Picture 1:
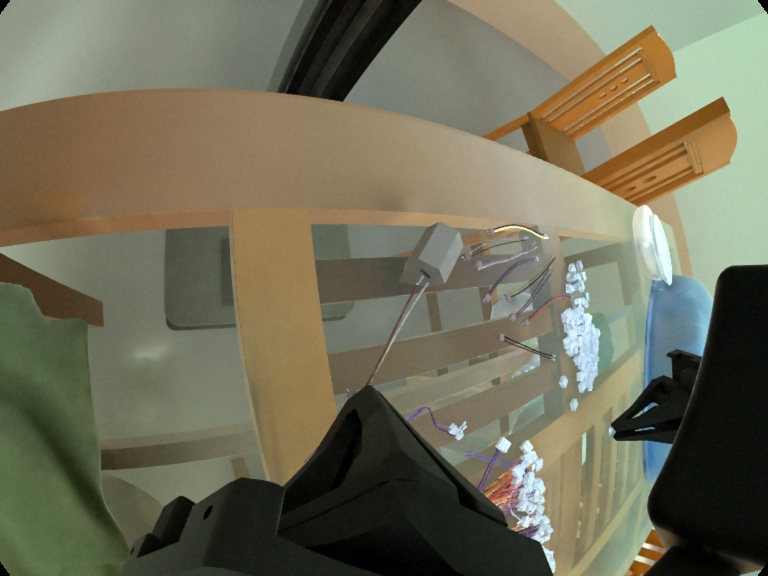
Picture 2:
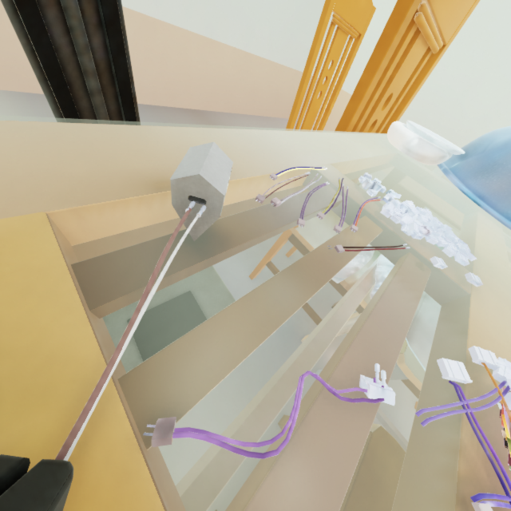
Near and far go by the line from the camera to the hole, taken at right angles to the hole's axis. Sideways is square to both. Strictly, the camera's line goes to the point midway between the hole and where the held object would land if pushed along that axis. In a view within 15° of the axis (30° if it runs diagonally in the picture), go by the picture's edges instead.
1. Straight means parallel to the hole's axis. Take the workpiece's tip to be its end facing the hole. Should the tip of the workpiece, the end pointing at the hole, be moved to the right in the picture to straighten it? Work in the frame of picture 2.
No
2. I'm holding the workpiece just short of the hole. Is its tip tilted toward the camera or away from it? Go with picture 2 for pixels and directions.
Away from the camera.
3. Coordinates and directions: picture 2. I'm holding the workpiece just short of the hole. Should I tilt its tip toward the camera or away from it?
Toward the camera.
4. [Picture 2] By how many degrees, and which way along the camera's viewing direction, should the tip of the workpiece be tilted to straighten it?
6° toward the camera
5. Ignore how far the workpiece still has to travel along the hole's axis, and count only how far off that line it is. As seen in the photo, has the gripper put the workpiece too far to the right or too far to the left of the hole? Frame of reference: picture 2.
It has put it too far to the right.
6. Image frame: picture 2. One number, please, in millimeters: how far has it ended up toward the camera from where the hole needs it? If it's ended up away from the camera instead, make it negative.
+0.9 mm
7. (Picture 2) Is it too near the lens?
Yes
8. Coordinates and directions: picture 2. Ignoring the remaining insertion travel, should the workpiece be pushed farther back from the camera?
Yes.
